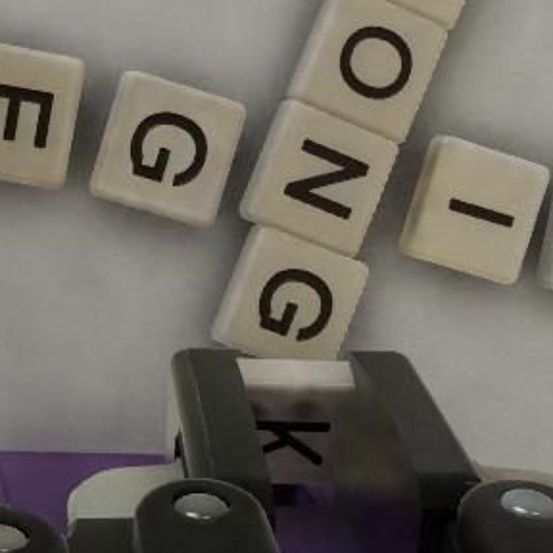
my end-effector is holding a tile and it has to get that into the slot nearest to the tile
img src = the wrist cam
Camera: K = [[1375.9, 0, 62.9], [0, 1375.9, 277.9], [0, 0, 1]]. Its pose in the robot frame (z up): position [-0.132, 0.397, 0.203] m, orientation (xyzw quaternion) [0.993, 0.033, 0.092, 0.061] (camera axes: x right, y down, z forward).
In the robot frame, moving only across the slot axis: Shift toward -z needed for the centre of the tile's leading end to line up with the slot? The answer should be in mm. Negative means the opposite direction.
1.1
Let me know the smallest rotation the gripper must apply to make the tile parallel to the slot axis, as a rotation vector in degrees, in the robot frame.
[-24, 2, -9]
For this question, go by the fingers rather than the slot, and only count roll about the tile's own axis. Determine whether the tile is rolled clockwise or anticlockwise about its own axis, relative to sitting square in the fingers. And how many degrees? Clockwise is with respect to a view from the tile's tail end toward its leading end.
clockwise, 2°
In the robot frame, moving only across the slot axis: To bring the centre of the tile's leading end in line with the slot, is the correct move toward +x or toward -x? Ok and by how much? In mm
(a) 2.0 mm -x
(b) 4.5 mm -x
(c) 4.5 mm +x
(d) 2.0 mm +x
b
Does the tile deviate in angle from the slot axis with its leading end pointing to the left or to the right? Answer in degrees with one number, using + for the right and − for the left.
0
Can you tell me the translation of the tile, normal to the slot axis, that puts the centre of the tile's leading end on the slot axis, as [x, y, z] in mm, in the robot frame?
[-4.5, 0.3, -1.1]
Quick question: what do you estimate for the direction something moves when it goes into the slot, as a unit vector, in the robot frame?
[0.00, -0.97, -0.22]
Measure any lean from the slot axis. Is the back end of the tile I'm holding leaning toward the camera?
Yes.
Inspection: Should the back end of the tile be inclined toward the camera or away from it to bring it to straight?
The back end should be inclined 26° away from the camera.
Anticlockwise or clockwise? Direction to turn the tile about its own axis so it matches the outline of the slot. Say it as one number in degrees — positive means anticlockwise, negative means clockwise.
10
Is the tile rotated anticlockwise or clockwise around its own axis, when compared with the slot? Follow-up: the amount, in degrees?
clockwise, 10°
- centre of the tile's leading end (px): (269, 472)
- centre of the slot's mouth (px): (229, 490)
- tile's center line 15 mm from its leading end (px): (283, 396)
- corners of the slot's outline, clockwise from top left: (139, 475), (299, 478), (319, 507), (153, 504)
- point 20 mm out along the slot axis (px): (253, 349)
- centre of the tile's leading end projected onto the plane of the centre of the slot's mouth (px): (264, 496)
